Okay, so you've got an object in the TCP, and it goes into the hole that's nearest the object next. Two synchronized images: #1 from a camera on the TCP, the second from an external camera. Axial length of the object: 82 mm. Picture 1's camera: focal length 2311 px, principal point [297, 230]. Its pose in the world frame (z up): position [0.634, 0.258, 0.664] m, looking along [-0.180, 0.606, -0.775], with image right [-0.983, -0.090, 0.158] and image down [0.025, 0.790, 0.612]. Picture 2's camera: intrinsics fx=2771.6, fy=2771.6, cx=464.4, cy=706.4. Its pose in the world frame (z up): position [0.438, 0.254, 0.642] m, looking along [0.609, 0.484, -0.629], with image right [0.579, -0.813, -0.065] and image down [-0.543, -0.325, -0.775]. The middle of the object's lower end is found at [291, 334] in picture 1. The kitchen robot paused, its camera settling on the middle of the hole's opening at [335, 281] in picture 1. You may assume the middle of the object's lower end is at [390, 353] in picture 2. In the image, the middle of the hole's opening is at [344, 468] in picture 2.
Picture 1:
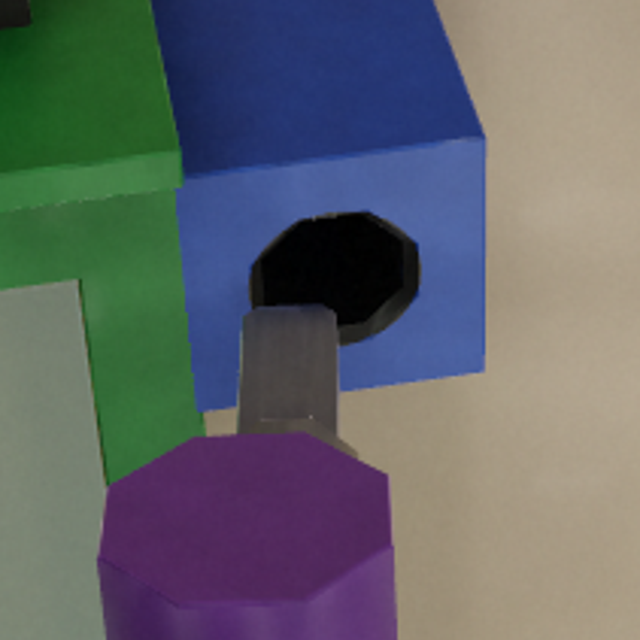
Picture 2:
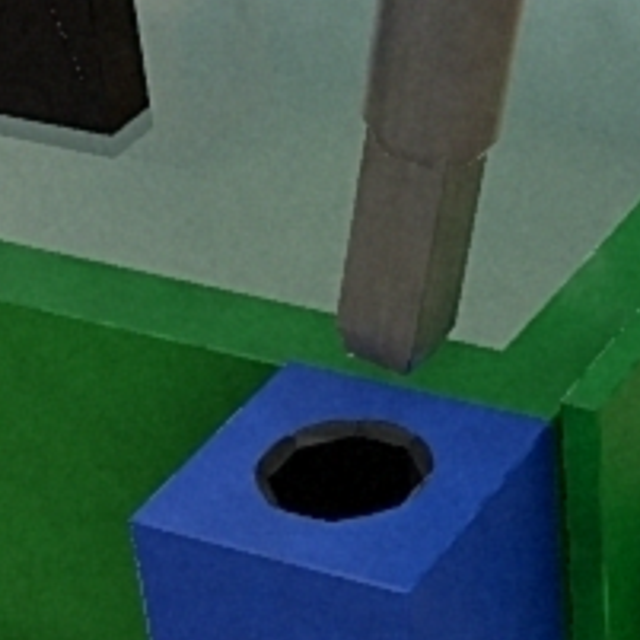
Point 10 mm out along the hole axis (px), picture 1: [354, 353]
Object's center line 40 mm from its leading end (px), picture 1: [287, 624]
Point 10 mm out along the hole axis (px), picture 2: [333, 372]
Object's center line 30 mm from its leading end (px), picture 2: [445, 32]
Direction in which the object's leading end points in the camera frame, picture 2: [-0.16, 0.80, 0.58]
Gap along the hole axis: 9.4 mm
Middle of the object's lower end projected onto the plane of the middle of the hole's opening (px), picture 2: [399, 443]
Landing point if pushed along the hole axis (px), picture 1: [275, 266]
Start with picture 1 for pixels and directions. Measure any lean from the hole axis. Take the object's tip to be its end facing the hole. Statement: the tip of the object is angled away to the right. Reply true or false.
true
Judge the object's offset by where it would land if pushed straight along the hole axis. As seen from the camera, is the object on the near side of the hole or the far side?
near
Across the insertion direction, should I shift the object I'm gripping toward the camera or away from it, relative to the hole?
I should shift it away from the camera.
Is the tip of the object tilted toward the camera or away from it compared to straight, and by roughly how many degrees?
Away from the camera, 11.5°
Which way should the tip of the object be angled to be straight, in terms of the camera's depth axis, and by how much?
Toward the camera, 11.5°
